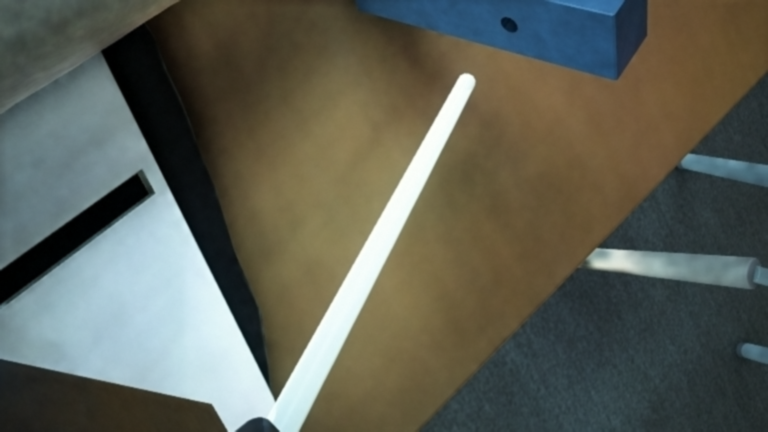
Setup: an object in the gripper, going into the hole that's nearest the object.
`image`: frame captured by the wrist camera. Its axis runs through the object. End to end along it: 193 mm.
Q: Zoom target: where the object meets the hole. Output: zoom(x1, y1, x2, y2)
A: zoom(350, 0, 540, 190)
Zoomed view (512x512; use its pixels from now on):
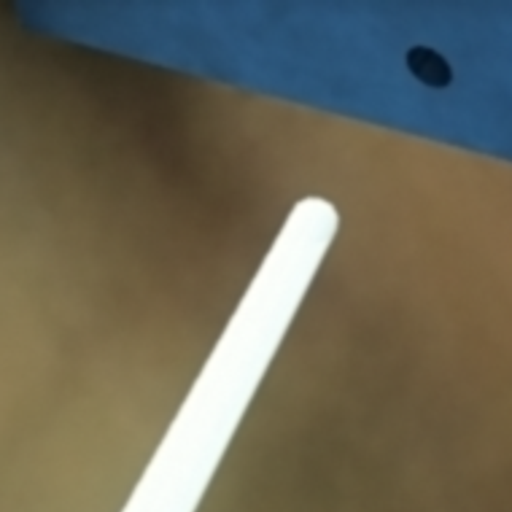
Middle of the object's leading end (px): (314, 220)
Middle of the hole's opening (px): (429, 67)
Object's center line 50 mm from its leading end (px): (218, 400)
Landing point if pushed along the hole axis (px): (430, 70)
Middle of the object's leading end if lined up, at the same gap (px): (313, 217)
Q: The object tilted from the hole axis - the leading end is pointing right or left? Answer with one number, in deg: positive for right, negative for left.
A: -4
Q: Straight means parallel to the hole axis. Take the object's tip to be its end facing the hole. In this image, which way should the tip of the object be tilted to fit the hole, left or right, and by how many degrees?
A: Right, 4 degrees
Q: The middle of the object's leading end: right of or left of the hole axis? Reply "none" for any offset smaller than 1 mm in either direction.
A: none
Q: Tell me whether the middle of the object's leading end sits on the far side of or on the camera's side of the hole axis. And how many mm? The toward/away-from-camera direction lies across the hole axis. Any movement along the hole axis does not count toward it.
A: Far side, 0.3 mm
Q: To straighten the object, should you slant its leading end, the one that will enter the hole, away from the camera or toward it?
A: toward
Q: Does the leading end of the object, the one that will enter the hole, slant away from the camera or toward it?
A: away
